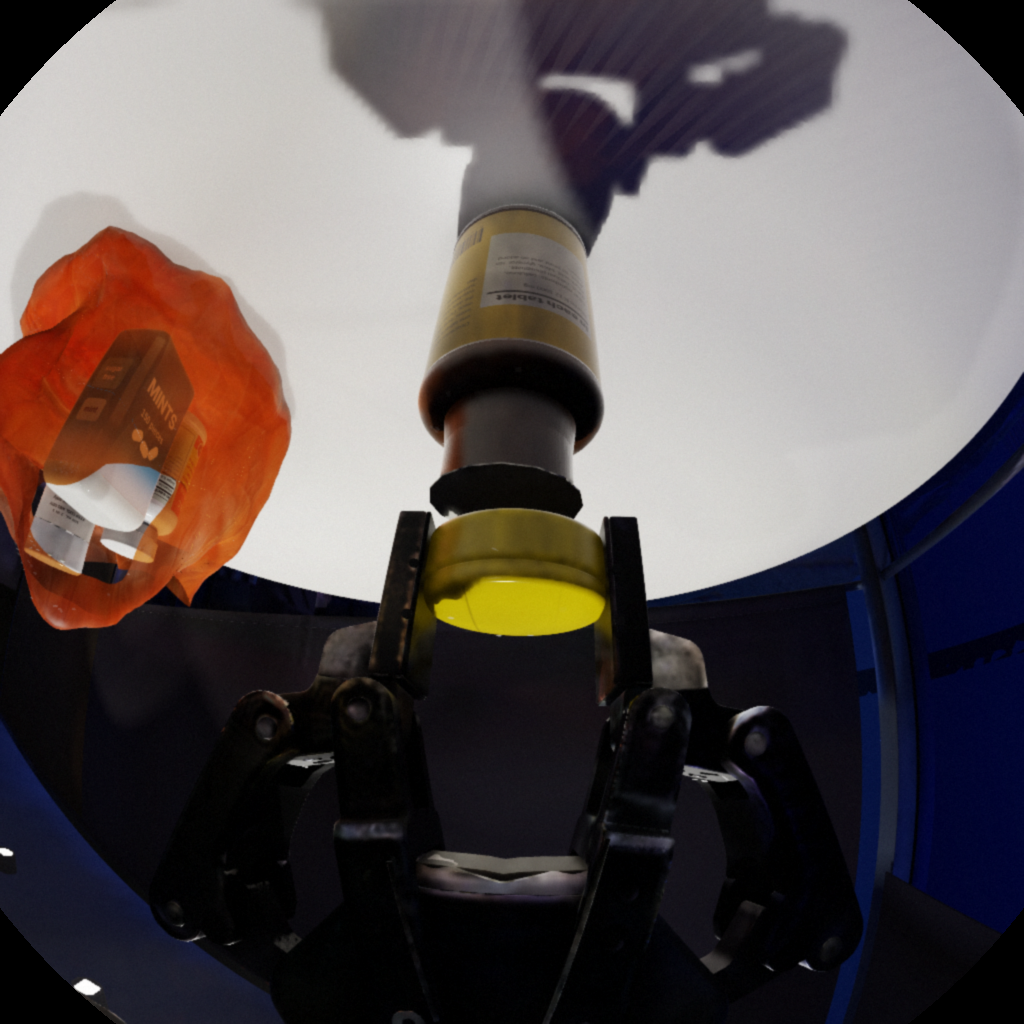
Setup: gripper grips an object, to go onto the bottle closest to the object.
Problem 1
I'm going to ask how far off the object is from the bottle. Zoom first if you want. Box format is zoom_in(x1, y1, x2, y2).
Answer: zoom_in(360, 370, 690, 700)
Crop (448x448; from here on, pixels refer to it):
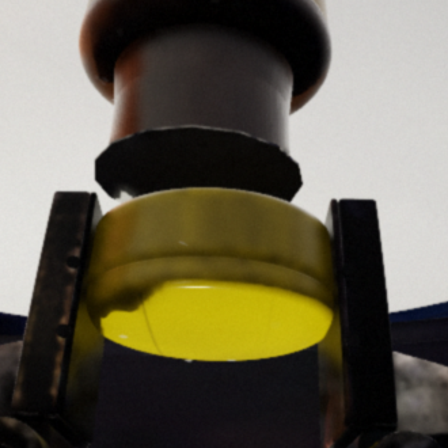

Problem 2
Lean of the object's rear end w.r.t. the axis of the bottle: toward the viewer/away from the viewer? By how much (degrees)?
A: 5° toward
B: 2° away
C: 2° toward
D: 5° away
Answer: A

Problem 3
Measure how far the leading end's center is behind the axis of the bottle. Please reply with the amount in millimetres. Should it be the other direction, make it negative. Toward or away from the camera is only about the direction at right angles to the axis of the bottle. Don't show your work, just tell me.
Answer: 0.3

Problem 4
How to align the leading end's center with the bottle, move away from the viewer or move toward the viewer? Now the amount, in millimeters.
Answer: toward, 0.3 mm

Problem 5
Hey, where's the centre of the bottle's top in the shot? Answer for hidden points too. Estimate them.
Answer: (197, 182)

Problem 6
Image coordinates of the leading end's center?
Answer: (212, 248)

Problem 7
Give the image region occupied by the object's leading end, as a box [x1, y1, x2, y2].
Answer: [94, 187, 331, 291]

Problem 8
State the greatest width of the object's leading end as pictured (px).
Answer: 237 px

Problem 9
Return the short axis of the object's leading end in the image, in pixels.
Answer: 103 px

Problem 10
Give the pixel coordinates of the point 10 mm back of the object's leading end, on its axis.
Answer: (210, 304)

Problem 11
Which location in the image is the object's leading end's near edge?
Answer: (217, 187)

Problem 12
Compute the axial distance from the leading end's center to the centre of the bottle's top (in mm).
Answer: 12.0 mm

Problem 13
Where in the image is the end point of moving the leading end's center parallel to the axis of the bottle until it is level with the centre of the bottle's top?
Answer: (215, 184)
